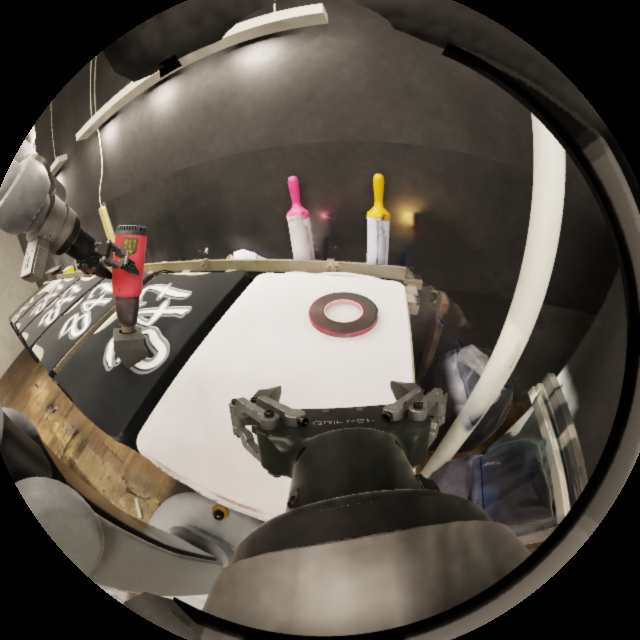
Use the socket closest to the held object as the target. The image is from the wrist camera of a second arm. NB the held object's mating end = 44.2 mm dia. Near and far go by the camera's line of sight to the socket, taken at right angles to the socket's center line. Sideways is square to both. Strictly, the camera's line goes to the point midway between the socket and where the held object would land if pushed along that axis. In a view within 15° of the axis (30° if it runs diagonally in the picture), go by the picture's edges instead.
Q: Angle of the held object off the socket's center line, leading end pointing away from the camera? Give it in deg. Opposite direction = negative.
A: +1
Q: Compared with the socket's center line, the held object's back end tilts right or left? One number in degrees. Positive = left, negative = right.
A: +1
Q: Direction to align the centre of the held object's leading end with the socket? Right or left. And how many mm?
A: Hard to tell from this view: somewhere between 4.0 mm left and 7.0 mm right. A closer look or another angle would help.
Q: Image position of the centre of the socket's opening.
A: [128, 331]
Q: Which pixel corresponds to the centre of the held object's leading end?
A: [128, 330]
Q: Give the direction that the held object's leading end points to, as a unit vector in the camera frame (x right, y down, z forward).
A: [-0.15, 0.97, 0.20]
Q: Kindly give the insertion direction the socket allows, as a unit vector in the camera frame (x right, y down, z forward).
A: [-0.14, 0.97, 0.18]
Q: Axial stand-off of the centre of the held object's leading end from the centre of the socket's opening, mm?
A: 3.9 mm
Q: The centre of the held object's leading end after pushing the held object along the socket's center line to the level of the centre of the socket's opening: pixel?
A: [128, 332]
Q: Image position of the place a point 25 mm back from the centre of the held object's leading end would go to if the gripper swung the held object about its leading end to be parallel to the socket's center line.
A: [127, 320]
